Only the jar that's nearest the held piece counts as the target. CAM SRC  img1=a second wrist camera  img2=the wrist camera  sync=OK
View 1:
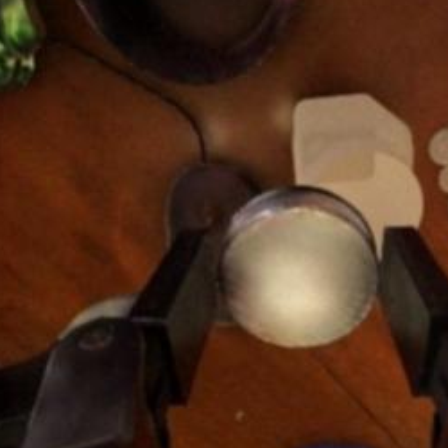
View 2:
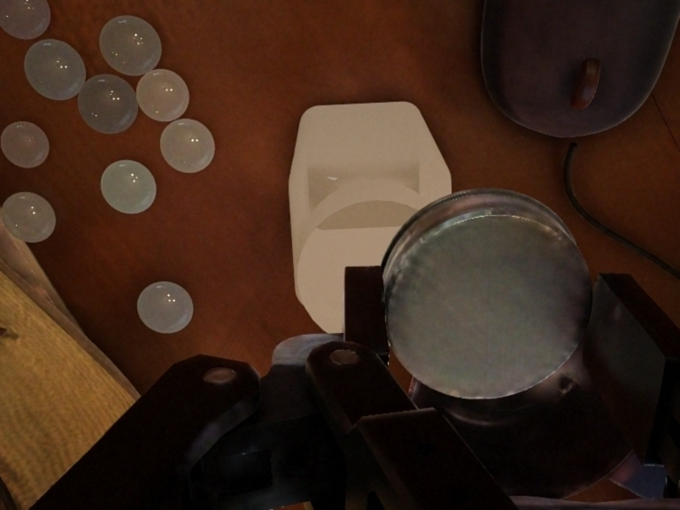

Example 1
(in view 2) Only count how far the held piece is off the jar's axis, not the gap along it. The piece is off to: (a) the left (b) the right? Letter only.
b

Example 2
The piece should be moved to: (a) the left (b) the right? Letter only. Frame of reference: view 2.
a

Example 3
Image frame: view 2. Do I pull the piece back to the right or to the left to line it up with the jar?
left
